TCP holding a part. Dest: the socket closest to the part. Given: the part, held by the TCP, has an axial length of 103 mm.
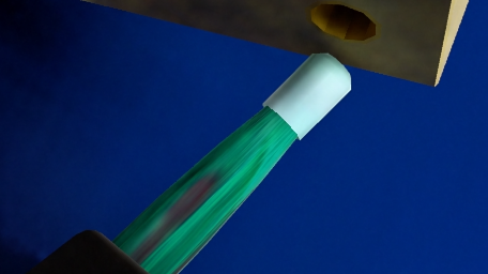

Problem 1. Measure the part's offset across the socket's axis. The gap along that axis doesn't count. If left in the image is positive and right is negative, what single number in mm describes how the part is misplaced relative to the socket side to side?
-1 mm
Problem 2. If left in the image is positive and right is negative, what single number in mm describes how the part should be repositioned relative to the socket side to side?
+1 mm
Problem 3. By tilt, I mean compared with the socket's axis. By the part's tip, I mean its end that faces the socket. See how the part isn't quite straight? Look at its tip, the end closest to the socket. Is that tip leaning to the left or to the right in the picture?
Right
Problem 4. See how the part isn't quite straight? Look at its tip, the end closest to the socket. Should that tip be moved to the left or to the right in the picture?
Left
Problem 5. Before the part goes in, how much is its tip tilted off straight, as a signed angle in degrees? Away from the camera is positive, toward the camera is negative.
-10°
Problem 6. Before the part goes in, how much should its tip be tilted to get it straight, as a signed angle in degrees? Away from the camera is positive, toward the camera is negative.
+10°
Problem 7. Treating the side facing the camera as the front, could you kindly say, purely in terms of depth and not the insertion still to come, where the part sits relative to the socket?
Behind it
